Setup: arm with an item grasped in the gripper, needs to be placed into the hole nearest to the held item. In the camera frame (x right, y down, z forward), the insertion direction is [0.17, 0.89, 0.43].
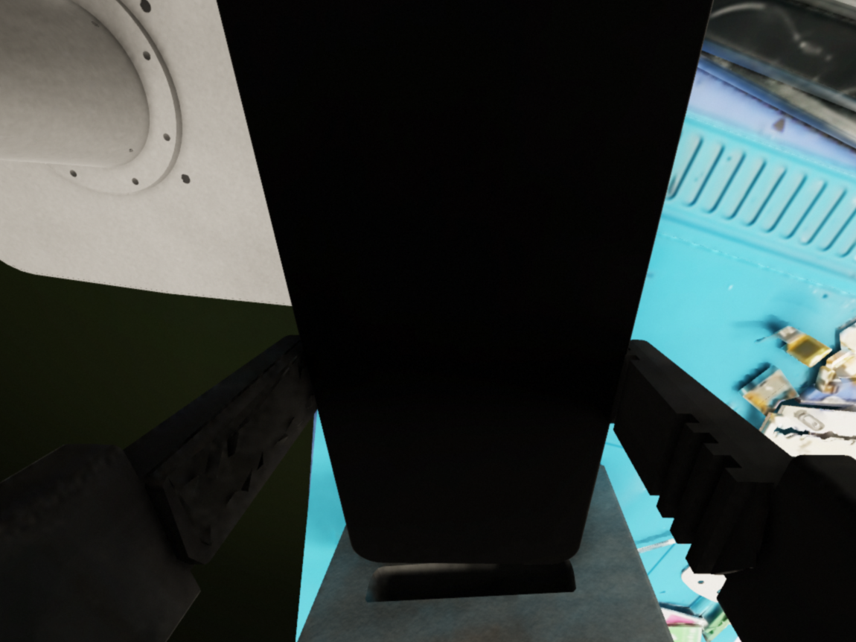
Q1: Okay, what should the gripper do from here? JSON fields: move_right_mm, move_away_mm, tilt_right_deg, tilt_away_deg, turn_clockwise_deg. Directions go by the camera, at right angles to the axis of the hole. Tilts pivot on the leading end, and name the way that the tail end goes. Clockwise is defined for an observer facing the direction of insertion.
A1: {"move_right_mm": -1.4, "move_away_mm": 4.3, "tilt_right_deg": -10, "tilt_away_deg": 4, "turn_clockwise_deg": 2}
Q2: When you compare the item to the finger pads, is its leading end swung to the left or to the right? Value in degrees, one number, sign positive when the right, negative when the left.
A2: 0
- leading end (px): (465, 554)
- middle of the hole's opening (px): (467, 578)
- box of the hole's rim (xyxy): [367, 555, 574, 602]
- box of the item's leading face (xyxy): [367, 543, 564, 567]
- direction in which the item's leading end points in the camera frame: [-0.01, 0.89, 0.45]
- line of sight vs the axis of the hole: 31°
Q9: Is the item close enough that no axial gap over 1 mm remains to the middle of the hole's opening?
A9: no
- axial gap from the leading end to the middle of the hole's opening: 17.3 mm
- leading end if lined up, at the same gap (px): (457, 543)
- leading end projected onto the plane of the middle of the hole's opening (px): (476, 590)
